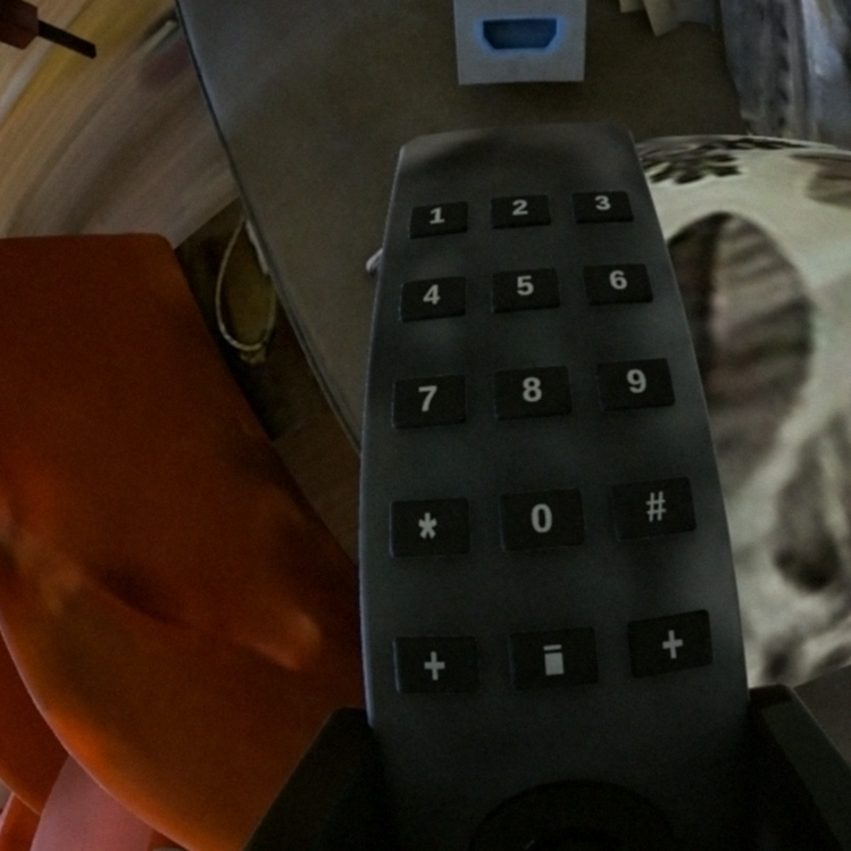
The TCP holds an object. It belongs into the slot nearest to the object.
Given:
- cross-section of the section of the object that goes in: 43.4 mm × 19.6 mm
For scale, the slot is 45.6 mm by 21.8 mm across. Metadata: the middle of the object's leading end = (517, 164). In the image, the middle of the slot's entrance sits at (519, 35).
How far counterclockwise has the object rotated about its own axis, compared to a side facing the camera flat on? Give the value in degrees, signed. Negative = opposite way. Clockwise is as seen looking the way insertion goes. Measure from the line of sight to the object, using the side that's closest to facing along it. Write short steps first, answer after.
Across its leading end, its midline runs from (413, 176) to (621, 160)
Square to the camera, that would run from (413, 176) to (621, 159)
So it's rolled about 0°
=> 0
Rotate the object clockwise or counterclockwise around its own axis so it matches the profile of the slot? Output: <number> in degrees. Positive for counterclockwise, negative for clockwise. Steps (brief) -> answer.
Across its leading end, its midline runs from (413, 176) to (621, 160)
Matched to the slot, that would run from (412, 174) to (621, 162)
So it's rolled about 1° counterclockwise
=> -1
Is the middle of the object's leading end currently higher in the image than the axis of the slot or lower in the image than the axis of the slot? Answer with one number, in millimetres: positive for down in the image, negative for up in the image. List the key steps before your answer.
Leading end at (517, 164), slot at (519, 35)
Gap along the axis ≈ 221.8 mm
Pushed straight in, it lands at (519, 44)
Its miss has a component of 9.2 px down in the image
Scale that way ≈ 1.52 px/mm
Offset = 9.2 / 1.52 = 6.1 mm
=> 6.1
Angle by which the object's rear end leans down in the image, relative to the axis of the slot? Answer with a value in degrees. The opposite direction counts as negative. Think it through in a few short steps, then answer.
Leading end at (517, 164)
50 mm back along its center line: (535, 389)
If it were straight, that would be at (517, 316)
The difference has a component of 86.7 px down in the image
At about 5.63 px/mm, that's 86.7 / 5.63 = 15.4 mm
Its rear end leans asin(15.4 / 50) = 18° that way, so its leading end points up in the image
=> 18
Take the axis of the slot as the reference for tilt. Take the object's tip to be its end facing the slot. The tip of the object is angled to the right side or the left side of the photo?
It is angled to the left side.
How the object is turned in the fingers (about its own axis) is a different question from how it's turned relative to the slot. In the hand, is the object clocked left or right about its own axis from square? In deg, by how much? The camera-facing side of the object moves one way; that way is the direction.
2° right
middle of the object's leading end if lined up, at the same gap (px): (518, 137)
